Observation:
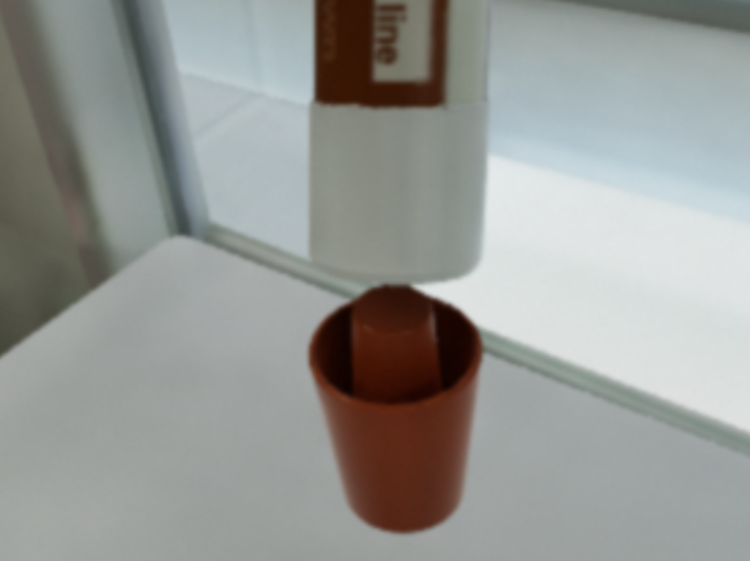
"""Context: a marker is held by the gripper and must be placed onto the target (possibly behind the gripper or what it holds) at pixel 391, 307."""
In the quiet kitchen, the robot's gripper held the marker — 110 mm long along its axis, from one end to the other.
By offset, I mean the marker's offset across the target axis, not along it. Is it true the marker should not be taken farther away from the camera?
Yes
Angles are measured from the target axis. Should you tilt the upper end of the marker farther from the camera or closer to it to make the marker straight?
closer
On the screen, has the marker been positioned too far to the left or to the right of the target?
It has been positioned too far to the right.
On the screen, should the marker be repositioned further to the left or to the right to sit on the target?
It should be repositioned further to the left.
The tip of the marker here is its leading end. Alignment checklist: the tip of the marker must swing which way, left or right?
right
